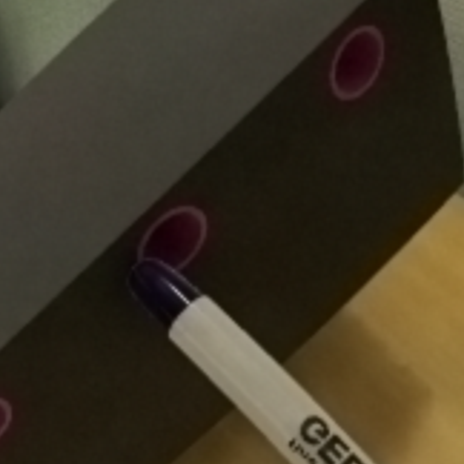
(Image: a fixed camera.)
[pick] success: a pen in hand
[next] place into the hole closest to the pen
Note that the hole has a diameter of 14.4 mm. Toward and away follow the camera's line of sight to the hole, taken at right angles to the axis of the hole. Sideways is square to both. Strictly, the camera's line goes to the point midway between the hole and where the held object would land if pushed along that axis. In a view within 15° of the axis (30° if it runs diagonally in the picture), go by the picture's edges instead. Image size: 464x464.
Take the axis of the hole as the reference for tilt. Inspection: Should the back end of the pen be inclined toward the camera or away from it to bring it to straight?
The back end should be inclined 14.3° toward the camera.

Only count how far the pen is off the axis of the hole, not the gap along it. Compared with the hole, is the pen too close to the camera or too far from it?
Too close

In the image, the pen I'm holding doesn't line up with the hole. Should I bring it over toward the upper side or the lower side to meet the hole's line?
upper

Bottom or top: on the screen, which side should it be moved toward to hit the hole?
top
